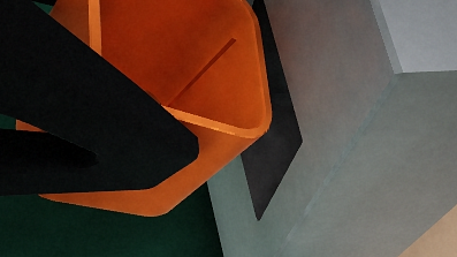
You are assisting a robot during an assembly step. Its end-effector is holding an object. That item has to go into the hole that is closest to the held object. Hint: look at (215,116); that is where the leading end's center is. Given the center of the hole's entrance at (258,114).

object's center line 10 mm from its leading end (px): (168,102)
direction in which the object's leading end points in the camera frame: [0.73, 0.13, 0.67]
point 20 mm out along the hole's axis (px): (156,120)
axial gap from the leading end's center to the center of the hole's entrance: 8.8 mm
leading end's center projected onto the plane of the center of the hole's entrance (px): (258,114)
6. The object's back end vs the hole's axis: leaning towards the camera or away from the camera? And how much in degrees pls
17.1° towards
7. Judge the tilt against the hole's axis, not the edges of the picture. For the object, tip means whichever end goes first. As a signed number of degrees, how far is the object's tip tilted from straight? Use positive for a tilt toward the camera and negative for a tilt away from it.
-17.1°
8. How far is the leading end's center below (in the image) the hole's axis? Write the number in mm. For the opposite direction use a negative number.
0.0
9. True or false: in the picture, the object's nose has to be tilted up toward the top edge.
True
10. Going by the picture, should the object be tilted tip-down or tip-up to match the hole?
tip-up
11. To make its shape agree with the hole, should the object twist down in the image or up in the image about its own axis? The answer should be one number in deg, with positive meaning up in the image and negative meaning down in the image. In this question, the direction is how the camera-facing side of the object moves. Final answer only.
0.1
